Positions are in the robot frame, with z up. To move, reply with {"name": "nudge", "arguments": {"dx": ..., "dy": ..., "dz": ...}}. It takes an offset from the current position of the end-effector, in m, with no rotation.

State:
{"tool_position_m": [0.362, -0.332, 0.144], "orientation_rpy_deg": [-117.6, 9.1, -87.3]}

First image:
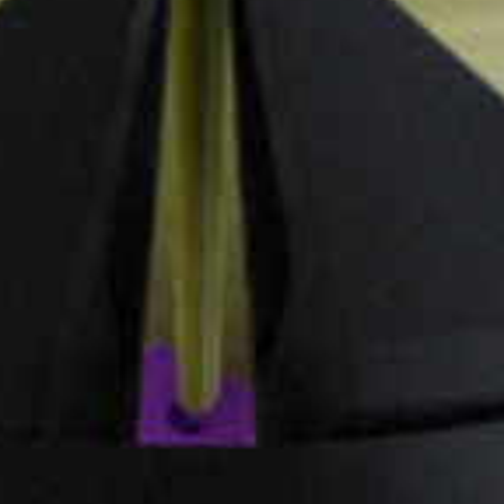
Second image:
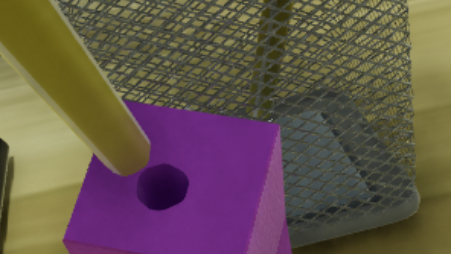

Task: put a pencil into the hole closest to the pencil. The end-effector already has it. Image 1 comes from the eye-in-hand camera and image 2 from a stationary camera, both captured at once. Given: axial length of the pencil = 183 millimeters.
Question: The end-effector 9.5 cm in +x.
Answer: {"name": "nudge", "arguments": {"dx": 0.095, "dy": 0.000, "dz": 0.000}}
